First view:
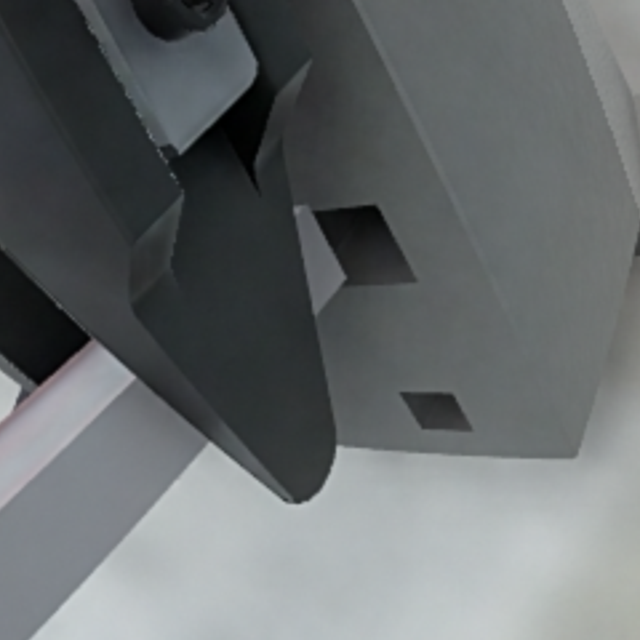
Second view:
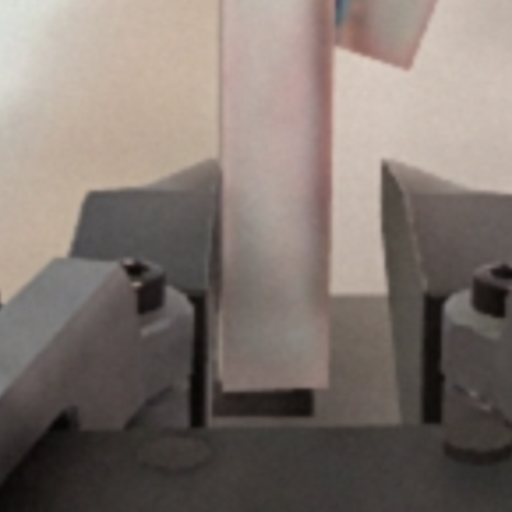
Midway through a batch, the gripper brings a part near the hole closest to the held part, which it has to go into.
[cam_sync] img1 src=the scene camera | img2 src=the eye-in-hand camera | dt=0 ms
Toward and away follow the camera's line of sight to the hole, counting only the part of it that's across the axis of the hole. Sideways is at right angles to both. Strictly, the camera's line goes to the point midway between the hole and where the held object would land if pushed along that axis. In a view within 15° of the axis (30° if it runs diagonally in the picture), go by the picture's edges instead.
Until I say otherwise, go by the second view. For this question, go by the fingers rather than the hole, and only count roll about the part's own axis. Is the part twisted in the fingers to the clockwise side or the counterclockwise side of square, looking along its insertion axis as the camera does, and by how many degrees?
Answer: the counterclockwise side, 5 degrees
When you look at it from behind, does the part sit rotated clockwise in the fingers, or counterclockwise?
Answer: counterclockwise
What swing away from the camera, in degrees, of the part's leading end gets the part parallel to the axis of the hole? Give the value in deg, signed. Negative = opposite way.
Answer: -7
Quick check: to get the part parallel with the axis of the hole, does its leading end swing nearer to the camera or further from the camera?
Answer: nearer
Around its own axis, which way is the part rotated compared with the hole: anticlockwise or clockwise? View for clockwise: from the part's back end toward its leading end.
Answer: anticlockwise
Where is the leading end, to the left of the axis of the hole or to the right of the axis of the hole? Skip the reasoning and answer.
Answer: right
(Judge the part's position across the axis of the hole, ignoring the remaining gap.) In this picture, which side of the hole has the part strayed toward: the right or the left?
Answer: It has strayed toward the right.
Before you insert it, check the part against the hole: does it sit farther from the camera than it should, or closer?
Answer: Closer
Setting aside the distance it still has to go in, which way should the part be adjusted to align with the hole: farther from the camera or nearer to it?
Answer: Farther
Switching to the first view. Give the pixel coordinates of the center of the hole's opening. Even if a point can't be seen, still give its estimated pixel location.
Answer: (341, 249)
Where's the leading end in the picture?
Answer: (282, 248)
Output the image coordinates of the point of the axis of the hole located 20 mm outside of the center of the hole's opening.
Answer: (239, 403)
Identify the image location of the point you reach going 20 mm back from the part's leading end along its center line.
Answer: (153, 385)
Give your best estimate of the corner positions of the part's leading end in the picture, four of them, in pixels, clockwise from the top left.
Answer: (221, 221), (308, 203), (347, 276), (259, 288)
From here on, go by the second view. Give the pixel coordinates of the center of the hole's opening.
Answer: (252, 399)
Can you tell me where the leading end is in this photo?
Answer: (272, 371)
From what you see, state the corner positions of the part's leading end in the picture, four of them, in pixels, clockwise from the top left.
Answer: (217, 356), (320, 350), (328, 387), (222, 393)
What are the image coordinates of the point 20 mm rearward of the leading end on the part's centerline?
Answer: (270, 195)
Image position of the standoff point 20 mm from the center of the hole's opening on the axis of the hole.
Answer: (254, 218)
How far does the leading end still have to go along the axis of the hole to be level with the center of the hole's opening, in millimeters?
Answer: 4.8 mm
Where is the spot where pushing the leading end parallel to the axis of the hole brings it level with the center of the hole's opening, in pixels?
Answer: (271, 415)
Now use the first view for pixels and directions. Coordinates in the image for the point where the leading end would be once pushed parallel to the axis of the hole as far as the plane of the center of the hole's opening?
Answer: (305, 216)
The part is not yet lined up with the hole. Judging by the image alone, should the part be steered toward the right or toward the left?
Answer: Toward the right
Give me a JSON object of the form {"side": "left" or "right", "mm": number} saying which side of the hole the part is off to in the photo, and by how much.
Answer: {"side": "left", "mm": 4.7}
